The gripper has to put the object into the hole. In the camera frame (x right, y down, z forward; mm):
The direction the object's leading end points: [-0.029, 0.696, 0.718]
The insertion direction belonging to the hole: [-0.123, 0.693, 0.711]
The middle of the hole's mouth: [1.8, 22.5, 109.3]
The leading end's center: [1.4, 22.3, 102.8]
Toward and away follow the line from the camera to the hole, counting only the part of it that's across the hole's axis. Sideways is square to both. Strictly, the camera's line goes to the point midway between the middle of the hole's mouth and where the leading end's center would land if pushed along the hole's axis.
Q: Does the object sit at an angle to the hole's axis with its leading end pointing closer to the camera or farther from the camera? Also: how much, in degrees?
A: 1.3° farther

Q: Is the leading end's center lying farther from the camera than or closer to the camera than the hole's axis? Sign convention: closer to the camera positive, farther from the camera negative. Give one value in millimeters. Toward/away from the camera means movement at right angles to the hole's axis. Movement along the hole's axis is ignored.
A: 4.5

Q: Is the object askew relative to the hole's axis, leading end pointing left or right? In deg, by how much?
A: 5.2° right

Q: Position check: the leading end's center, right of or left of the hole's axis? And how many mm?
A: 0.0 mm
